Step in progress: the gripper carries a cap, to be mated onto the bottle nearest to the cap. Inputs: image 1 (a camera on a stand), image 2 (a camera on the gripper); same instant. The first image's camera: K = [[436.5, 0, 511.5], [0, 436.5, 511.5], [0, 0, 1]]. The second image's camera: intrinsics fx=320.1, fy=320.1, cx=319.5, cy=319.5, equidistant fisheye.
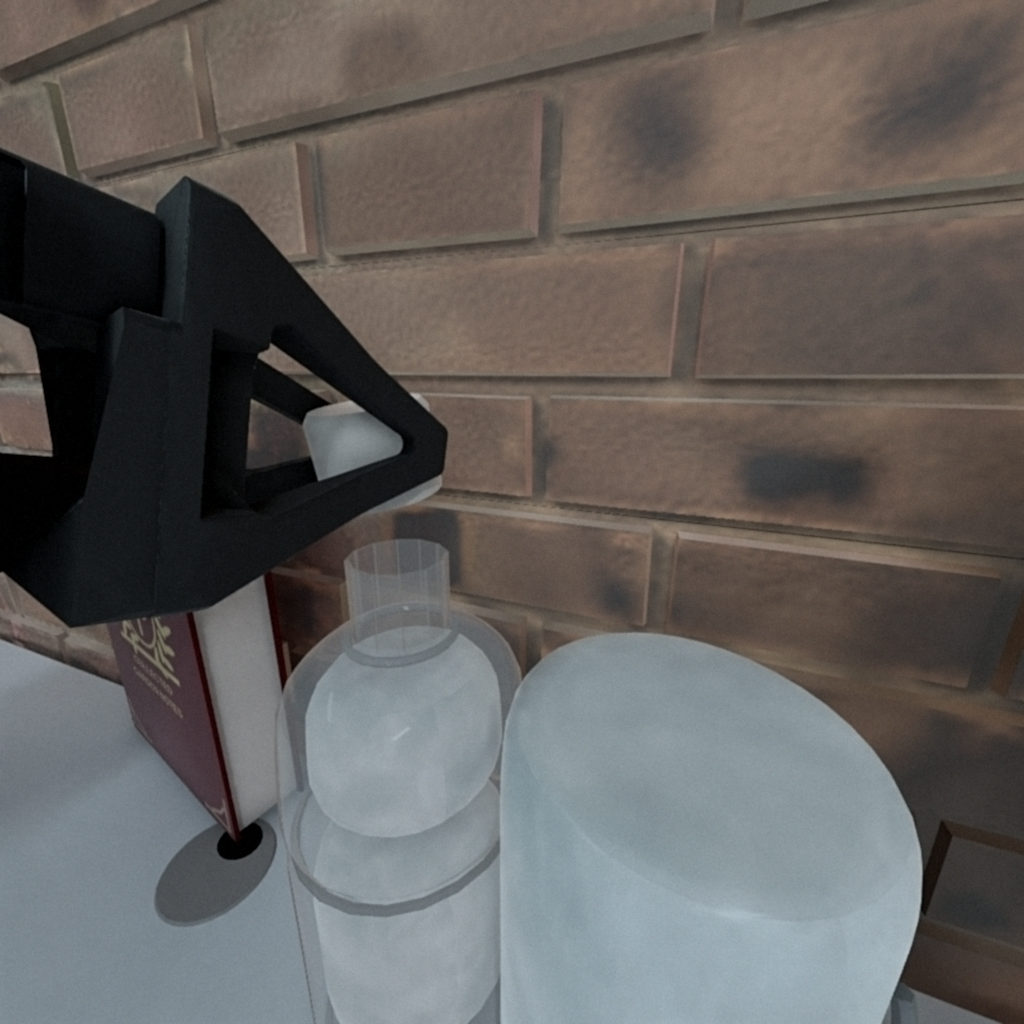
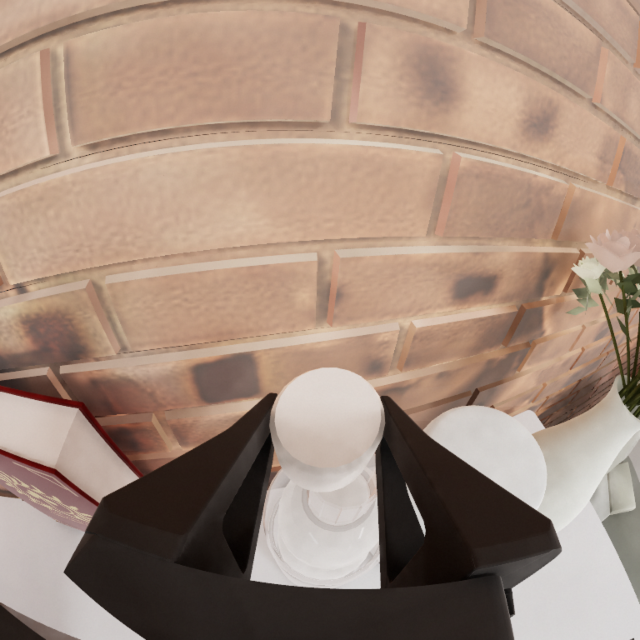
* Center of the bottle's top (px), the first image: (397, 555)
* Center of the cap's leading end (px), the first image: (385, 492)
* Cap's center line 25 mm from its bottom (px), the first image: (367, 417)
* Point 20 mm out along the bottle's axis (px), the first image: (393, 495)
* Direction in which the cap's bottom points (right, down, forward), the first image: [0.12, 0.91, 0.39]
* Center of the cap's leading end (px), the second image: (324, 444)
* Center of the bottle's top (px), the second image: (345, 475)
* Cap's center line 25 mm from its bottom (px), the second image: (327, 420)
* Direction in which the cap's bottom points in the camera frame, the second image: [-0.03, 0.64, 0.77]
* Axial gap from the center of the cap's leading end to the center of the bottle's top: 18.4 mm
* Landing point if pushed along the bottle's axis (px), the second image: (321, 463)
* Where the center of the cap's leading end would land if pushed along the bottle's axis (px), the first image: (389, 544)
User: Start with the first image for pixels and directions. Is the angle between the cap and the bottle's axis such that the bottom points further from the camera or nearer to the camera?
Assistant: Further
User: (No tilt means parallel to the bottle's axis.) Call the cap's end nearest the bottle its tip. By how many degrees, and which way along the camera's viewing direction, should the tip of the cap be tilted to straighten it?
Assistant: 5° toward the camera
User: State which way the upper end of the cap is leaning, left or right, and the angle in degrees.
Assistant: Left, 9 degrees
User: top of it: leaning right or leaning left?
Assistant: left
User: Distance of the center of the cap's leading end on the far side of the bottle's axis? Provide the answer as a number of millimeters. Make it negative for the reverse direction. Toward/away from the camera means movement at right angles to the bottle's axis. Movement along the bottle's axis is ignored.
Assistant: +11.4
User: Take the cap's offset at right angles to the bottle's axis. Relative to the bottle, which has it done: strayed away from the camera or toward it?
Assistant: away
